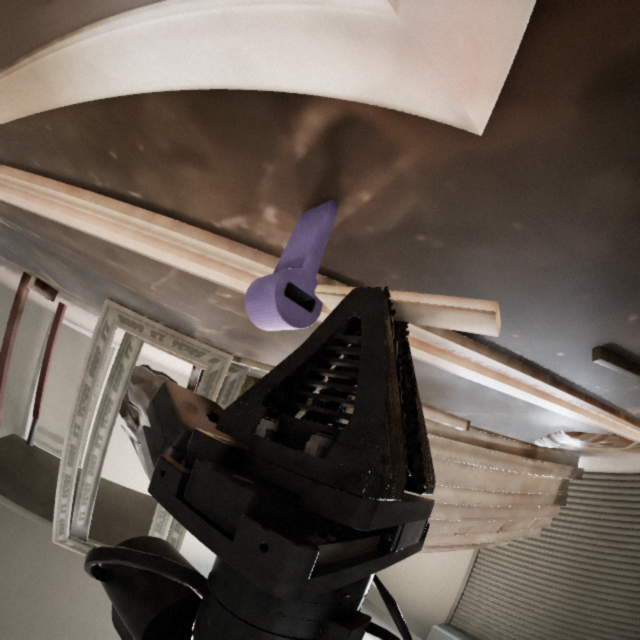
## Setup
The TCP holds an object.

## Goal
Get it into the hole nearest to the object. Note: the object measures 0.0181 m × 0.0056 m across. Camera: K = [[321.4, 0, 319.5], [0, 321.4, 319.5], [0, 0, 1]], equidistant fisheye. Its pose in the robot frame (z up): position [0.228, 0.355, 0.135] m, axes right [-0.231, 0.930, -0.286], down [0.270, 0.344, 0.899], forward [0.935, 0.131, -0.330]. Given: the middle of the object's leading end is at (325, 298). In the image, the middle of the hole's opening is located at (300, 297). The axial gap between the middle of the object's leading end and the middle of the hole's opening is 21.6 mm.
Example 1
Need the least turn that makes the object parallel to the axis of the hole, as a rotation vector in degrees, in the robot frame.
[-3, -5, 12]

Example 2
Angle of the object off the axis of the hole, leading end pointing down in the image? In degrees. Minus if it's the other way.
-12

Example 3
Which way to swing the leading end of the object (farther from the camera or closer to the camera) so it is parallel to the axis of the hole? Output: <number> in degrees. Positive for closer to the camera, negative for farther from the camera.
-6

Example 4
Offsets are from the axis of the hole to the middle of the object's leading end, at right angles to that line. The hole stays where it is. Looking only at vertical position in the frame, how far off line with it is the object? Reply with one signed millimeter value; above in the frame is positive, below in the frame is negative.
-3 mm
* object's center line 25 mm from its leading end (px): (369, 303)
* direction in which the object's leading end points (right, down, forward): [-0.76, -0.13, 0.64]
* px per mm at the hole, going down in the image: 1.9
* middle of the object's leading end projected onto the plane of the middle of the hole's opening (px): (298, 302)
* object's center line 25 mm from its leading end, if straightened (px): (365, 292)
